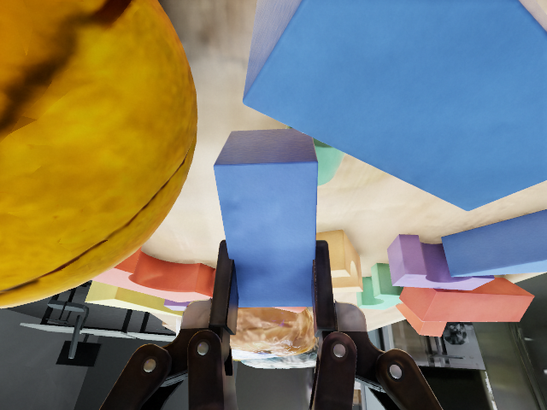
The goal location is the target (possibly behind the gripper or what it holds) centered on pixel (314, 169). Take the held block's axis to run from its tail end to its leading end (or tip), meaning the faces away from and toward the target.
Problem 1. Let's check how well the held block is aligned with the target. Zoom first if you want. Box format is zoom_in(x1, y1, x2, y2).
zoom_in(180, 100, 380, 300)
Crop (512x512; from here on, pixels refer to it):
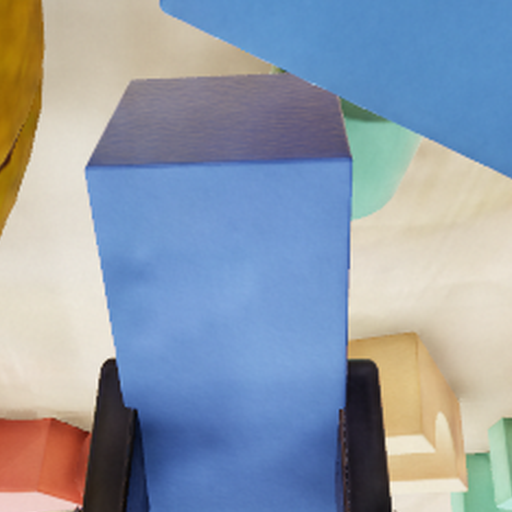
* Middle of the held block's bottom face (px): (241, 254)
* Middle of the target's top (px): (343, 177)
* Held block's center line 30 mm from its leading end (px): (235, 345)
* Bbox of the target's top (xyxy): [304, 122, 391, 223]
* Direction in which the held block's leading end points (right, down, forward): [0.04, -0.53, 0.85]
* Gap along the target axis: 21.9 mm
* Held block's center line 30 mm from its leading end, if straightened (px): (232, 394)
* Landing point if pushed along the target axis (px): (247, 169)
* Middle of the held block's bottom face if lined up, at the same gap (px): (344, 262)
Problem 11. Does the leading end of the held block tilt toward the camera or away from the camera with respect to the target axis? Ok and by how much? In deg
Away, 27°
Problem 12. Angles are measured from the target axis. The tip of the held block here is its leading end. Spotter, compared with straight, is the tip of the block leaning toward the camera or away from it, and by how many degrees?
Away from the camera, 27°
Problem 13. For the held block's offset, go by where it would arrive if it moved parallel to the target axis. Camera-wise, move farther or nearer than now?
Farther
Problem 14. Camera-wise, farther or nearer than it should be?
Nearer
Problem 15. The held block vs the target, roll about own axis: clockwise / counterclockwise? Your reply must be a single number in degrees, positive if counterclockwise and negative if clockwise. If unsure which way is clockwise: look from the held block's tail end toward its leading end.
10
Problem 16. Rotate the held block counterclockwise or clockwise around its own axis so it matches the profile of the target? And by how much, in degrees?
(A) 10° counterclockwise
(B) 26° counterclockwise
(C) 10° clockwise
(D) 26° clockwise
C
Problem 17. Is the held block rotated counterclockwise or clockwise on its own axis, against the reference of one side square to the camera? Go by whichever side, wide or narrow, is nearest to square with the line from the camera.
Counterclockwise
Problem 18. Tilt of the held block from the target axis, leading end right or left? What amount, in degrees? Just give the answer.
Left, 2°
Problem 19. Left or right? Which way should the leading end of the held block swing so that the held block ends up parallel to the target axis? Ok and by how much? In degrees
Right, 2°
